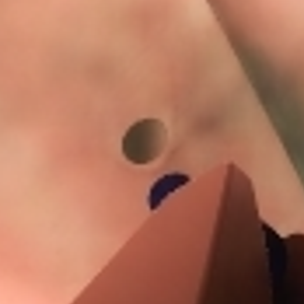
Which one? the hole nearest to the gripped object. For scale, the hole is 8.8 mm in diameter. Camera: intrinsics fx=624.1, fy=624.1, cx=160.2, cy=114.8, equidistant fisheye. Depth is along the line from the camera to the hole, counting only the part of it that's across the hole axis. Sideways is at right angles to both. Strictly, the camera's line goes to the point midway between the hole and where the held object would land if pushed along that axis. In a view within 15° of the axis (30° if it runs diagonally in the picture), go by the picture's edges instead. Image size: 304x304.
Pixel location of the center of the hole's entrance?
[146, 141]
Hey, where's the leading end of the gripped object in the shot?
[172, 195]
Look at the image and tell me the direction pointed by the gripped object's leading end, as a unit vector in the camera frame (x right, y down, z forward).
[-0.29, -0.21, 0.93]
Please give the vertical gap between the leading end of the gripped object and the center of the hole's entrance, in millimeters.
14 mm
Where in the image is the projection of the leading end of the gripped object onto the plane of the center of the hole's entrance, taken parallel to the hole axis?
[136, 155]
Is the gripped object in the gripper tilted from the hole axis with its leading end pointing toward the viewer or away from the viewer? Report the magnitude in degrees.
Unclear from this view: probably between 4.0° away and 36.0° away. A closer look or another angle would help.
